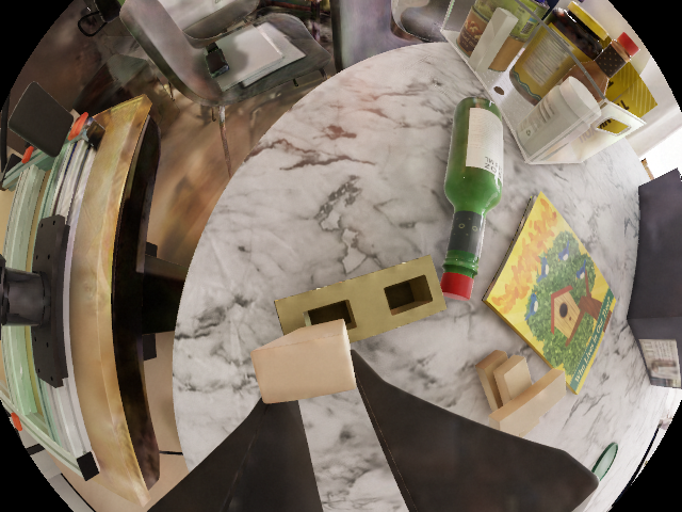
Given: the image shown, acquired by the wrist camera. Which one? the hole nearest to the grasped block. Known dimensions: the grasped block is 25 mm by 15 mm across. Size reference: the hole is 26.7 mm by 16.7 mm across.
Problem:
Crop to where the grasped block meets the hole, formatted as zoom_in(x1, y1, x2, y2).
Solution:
zoom_in(250, 260, 390, 400)
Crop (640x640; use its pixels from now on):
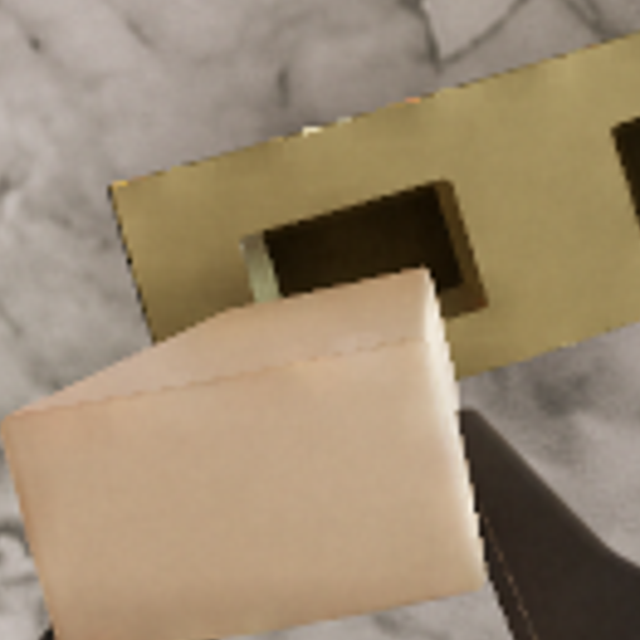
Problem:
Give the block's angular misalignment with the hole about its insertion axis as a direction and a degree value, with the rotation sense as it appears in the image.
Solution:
clockwise 3 deg
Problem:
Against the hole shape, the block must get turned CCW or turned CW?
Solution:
CCW
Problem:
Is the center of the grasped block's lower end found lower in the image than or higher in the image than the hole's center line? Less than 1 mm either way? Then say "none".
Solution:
lower
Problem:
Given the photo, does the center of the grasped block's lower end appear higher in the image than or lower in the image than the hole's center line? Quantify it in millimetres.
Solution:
9.0 mm lower
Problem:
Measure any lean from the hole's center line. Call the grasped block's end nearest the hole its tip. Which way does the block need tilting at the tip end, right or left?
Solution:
Left
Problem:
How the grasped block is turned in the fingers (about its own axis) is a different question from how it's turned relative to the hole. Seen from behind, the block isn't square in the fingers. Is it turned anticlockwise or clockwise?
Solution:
clockwise
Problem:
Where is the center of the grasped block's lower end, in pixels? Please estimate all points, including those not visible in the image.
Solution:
(338,350)
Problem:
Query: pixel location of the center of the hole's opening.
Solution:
(363,274)
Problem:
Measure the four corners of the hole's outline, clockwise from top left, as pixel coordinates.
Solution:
(237,238), (450,176), (490,307), (277,369)
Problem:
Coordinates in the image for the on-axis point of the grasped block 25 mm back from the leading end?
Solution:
(318,381)
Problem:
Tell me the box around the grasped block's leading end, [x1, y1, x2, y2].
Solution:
[221, 265, 457, 432]
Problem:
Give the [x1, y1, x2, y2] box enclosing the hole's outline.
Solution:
[237, 176, 490, 369]
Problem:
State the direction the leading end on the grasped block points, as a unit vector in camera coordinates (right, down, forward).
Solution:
[0.01, 0.19, 0.98]
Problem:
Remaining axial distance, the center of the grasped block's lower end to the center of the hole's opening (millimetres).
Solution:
Can't tell exactly when looking along the axis: roughly 0 to 9 mm. A side view would settle it.
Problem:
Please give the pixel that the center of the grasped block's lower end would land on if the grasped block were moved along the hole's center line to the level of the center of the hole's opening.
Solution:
(338,347)
